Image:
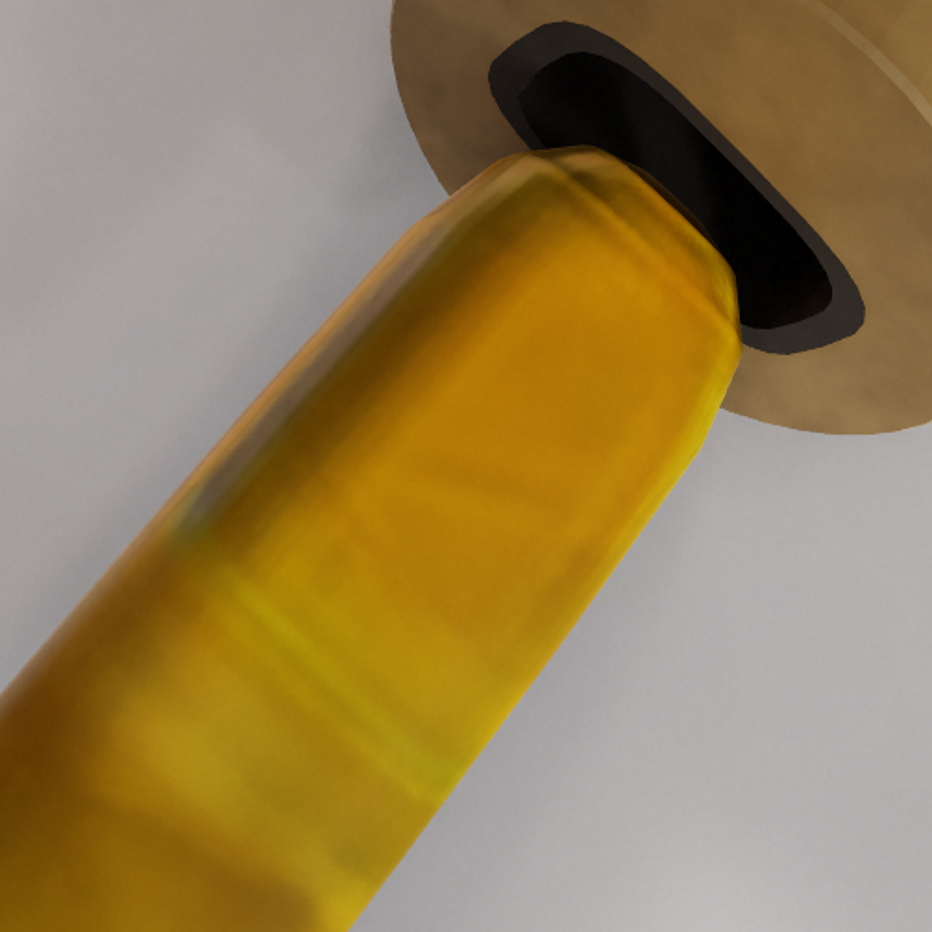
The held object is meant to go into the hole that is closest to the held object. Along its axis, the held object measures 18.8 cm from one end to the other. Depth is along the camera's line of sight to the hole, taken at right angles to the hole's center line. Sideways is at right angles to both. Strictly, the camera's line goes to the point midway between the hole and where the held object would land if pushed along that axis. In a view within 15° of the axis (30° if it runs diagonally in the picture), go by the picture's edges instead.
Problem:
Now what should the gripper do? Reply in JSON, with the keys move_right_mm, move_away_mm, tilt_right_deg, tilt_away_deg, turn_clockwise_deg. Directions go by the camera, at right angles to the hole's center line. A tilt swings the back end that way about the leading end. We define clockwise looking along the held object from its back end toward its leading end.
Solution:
{"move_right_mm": 0.2, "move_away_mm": -0.5, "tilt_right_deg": 2, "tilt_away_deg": -11, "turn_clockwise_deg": 0}

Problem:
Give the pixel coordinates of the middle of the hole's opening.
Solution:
(673, 196)

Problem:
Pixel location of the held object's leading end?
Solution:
(665, 201)

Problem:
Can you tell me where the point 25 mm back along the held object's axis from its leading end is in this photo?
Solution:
(476, 443)

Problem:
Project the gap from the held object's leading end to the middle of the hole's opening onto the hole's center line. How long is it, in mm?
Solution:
0.6 mm

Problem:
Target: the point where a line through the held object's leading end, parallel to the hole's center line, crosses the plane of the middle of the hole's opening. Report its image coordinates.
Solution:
(669, 197)

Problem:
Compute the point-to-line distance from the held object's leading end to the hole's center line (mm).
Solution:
0.5
